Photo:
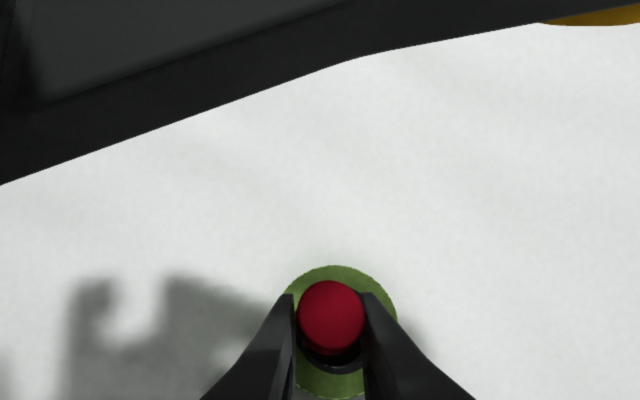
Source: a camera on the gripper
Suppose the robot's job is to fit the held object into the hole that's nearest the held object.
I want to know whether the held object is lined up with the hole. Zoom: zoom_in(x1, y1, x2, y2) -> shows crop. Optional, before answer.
zoom_in(280, 250, 430, 400)
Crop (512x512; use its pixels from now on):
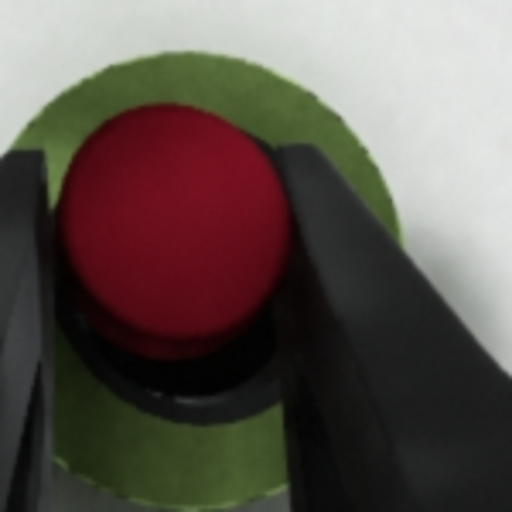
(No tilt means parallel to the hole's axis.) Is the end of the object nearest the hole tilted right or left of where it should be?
left
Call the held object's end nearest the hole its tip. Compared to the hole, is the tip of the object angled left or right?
Left.
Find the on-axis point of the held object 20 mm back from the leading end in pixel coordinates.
(194, 228)
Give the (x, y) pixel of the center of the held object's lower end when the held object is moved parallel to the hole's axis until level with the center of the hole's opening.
(159, 244)
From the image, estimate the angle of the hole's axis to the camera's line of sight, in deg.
5.2°
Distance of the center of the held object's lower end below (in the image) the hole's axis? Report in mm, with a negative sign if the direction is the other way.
-2
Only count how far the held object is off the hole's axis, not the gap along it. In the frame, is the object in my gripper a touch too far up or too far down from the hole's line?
up
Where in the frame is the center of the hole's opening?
(190, 269)
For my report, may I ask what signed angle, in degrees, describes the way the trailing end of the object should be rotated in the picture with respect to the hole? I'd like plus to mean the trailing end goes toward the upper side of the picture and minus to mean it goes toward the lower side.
+1.6°
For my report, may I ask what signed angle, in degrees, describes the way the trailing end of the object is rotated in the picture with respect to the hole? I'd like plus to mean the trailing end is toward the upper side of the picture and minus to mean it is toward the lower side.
-1.6°
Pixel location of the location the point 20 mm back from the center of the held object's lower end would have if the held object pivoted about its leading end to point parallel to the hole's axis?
(180, 219)
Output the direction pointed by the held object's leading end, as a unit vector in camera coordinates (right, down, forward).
[-0.09, 0.31, 0.95]
